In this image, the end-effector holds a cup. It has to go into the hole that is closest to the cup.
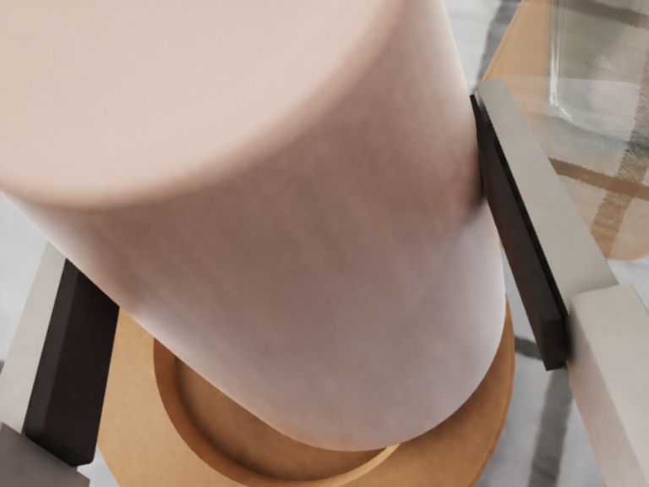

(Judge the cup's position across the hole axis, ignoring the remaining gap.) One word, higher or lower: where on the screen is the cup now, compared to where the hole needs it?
higher
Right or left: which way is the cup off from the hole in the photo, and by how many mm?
Right, 18.1 mm
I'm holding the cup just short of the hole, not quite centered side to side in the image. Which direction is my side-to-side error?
Rightward.
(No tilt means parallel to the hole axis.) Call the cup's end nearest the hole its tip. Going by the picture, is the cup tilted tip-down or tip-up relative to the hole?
tip-down
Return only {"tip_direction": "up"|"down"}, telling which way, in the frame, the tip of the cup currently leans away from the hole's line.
{"tip_direction": "down"}
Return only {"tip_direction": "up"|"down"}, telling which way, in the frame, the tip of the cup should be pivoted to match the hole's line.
{"tip_direction": "up"}
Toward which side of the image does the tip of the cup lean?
Right
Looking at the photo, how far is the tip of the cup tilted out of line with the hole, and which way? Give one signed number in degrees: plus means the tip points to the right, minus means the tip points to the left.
9.6°
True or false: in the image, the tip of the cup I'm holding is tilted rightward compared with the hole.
True
